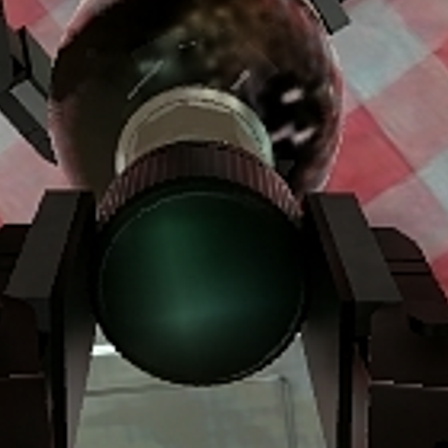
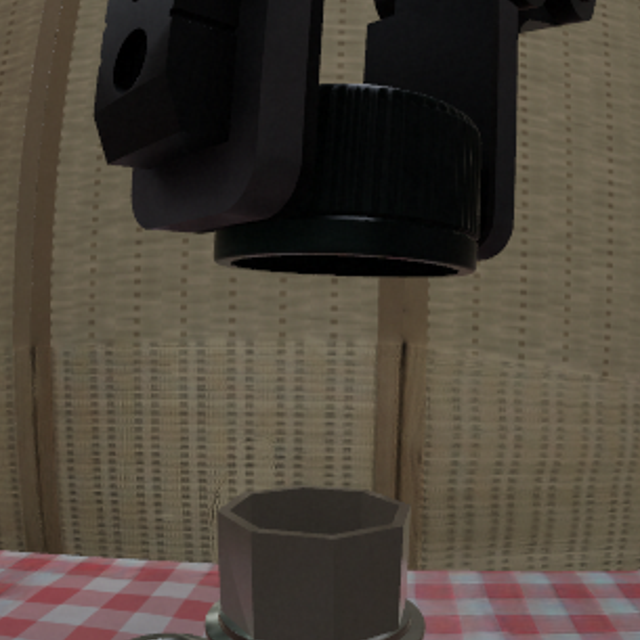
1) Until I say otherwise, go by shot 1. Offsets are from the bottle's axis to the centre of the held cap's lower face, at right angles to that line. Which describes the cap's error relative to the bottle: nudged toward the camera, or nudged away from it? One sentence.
It's nudged toward the camera.
